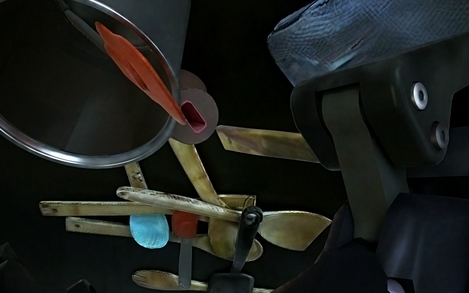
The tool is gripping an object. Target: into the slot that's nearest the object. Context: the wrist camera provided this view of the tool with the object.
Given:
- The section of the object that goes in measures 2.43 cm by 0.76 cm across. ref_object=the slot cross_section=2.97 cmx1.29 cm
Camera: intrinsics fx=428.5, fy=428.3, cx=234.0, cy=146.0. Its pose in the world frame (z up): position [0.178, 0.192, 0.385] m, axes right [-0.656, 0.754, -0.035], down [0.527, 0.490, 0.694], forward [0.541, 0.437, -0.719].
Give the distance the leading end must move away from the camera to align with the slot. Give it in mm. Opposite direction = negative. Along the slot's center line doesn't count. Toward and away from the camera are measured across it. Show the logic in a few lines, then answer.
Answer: Leading end at (222, 137), slot at (192, 116)
Gap along the axis ≈ 22.4 mm
Pushed straight in, it lands at (213, 134)
Its miss has a component of 24.5 px away from the camera
Scale that way ≈ 0.97 px/mm
Offset = 24.5 / 0.97 = 25.3 mm
Answer: -25.3
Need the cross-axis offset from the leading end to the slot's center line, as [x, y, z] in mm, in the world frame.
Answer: [-2.6, -27.2, -2.5]
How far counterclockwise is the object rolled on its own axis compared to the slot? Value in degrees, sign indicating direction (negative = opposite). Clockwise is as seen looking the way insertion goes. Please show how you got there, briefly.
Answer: Across its leading end, its midline runs from (216, 125) to (227, 148)
Matched to the slot, that would run from (215, 127) to (229, 147)
So it's rolled about 11° clockwise
Answer: -11
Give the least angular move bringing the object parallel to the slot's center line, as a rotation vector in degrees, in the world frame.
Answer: [-1, 4, -1]
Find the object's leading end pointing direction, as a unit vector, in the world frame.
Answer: [0.73, 0.04, -0.68]
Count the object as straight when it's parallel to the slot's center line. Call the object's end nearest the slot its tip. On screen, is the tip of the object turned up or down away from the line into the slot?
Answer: down
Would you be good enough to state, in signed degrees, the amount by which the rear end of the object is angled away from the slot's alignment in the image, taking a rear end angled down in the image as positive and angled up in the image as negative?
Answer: -5°
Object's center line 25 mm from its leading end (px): (233, 138)
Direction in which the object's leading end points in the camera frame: [-0.43, -0.07, 0.90]
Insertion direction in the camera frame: [-0.42, -0.15, 0.89]
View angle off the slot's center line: 20°
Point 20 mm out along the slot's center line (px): (200, 118)
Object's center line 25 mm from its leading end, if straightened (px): (233, 140)
